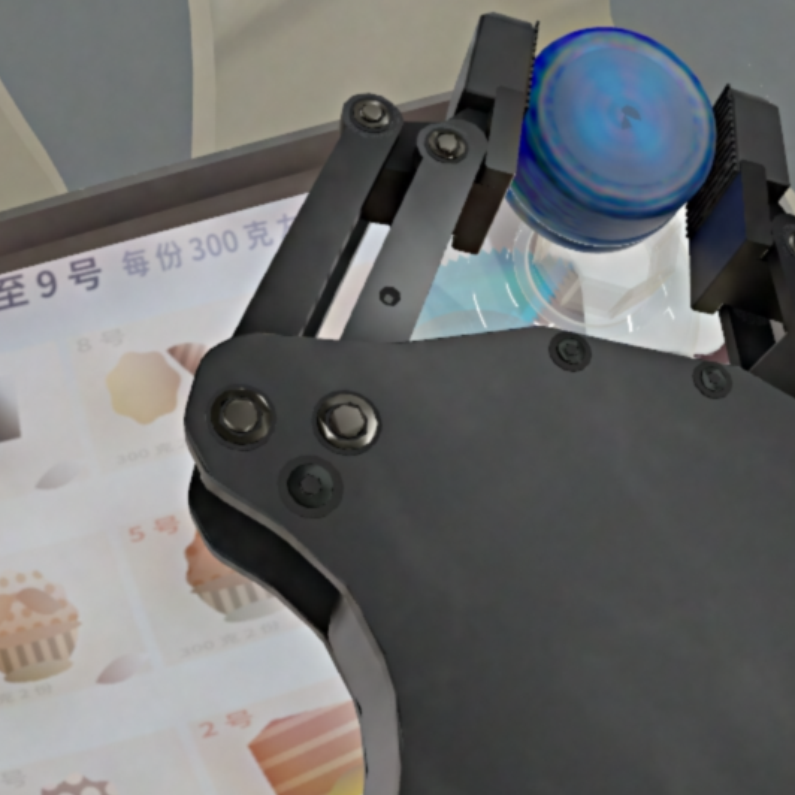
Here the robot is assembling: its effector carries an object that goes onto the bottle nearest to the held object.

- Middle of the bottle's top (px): (617, 229)
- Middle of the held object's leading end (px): (586, 160)
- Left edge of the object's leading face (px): (490, 143)
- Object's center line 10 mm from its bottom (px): (608, 134)
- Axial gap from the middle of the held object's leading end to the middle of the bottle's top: 25 mm
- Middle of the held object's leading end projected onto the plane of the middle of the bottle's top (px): (548, 222)
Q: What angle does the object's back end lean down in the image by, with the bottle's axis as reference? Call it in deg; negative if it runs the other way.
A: 3
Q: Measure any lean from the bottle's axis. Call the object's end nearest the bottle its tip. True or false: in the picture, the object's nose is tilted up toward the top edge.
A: True
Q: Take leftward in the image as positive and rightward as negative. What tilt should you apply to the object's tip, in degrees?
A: -3°
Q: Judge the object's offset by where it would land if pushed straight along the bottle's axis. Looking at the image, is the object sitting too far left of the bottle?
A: Yes
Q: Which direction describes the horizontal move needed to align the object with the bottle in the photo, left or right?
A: Right
